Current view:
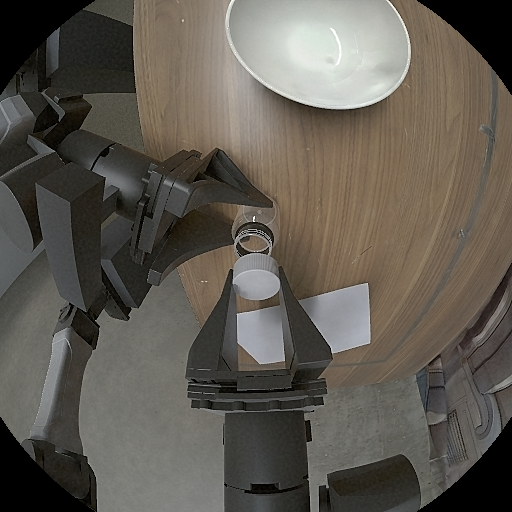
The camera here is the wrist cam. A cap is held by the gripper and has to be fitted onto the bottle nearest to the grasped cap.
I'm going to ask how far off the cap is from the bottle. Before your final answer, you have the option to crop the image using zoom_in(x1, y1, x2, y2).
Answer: zoom_in(220, 210, 320, 310)
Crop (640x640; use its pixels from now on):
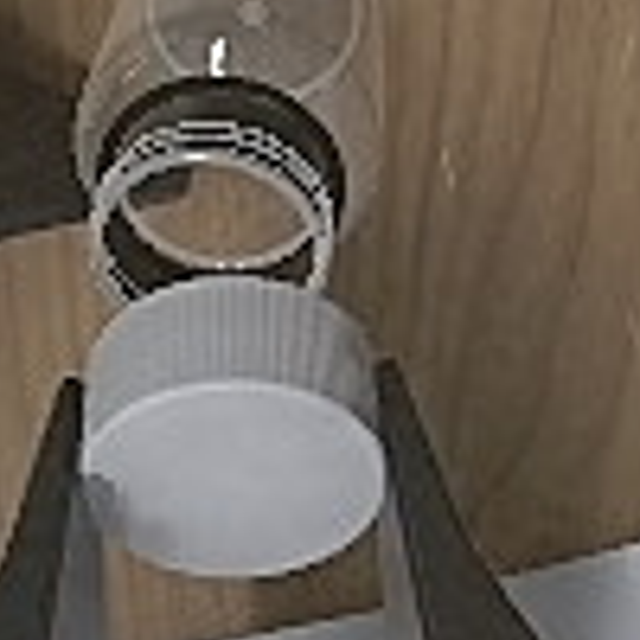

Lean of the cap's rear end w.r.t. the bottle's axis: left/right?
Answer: right

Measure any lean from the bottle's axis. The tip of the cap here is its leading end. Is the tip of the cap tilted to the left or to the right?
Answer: The tip is tilted to the left.

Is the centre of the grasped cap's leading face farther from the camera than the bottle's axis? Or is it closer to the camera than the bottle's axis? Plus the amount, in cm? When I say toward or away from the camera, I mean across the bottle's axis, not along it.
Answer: 0.6 cm farther

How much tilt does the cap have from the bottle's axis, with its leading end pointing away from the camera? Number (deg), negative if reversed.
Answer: -4.6

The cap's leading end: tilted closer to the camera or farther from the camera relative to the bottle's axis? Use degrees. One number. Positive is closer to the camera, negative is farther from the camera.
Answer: 4.6

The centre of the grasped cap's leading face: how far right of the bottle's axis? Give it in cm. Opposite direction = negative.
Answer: 0.5

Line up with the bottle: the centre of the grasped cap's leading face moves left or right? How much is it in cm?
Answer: 0.5 cm left

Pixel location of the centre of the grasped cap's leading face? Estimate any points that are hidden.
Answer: (225, 377)

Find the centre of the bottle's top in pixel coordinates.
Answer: (206, 256)

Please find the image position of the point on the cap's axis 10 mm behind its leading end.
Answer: (226, 436)

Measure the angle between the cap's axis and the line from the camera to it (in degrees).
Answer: 46.2

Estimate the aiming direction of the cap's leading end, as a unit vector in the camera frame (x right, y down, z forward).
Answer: [-0.01, -0.68, 0.74]

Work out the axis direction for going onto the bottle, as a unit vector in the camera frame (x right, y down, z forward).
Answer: [0.10, -0.60, 0.79]

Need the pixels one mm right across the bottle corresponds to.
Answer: 7.4

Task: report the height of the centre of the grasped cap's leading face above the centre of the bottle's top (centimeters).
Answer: 1.7

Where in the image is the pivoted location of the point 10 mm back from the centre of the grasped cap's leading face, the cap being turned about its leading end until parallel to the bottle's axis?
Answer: (217, 431)

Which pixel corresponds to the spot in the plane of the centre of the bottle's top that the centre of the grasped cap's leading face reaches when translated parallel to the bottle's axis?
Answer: (238, 295)
